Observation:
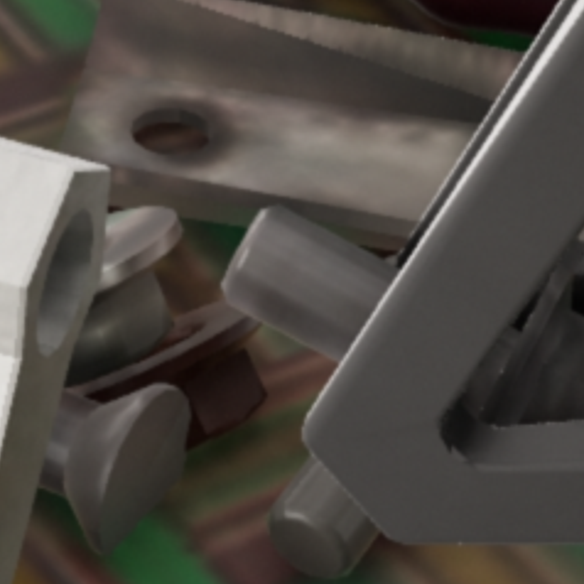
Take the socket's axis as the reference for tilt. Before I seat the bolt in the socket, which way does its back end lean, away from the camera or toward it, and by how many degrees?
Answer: Away from the camera, by 9 degrees.
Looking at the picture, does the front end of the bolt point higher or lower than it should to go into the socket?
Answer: higher
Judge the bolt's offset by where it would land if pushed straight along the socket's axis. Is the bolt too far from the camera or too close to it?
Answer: Too far from the camera, by 1.4 mm.
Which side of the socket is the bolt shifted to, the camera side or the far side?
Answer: The far side, 1.4 mm.
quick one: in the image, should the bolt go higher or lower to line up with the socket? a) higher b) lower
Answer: b
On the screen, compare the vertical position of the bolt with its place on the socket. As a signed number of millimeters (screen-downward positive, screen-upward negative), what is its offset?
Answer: -7.4 mm
